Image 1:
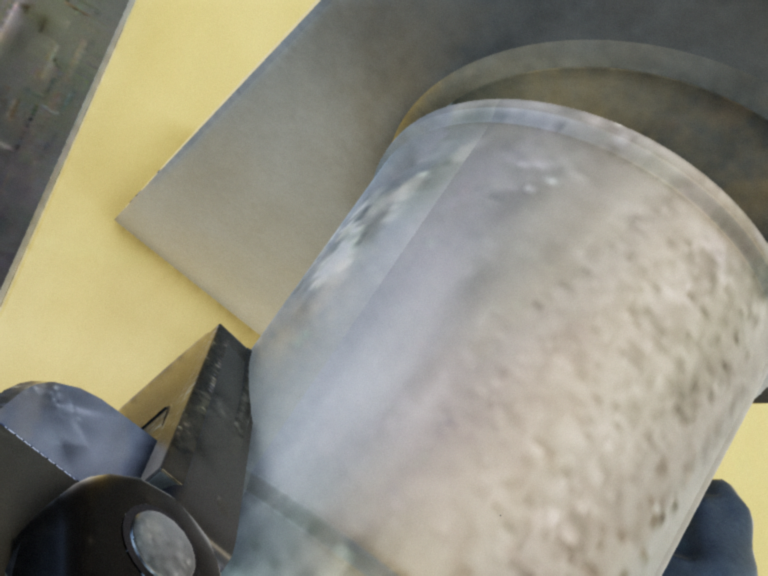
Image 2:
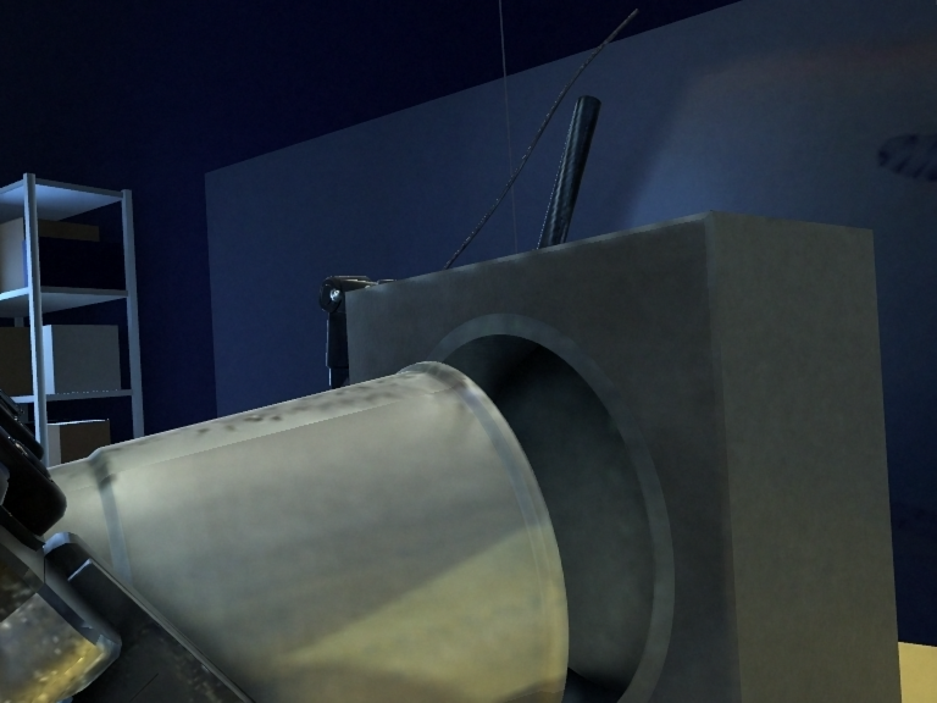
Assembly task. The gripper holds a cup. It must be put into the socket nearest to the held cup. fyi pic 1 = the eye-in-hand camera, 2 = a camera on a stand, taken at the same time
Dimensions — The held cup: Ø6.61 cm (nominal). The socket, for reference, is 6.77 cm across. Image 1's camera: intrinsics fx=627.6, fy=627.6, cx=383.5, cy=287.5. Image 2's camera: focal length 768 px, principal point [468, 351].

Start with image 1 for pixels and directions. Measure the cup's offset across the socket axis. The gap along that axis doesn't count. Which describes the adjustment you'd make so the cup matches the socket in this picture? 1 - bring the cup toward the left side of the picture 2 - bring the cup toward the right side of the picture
2
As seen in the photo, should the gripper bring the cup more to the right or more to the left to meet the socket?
It should bring it more to the right.
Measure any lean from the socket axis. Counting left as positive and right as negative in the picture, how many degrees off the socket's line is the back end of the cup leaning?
7.9°
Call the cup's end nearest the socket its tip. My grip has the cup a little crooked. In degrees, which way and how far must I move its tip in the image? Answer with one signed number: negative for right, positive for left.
7.9°
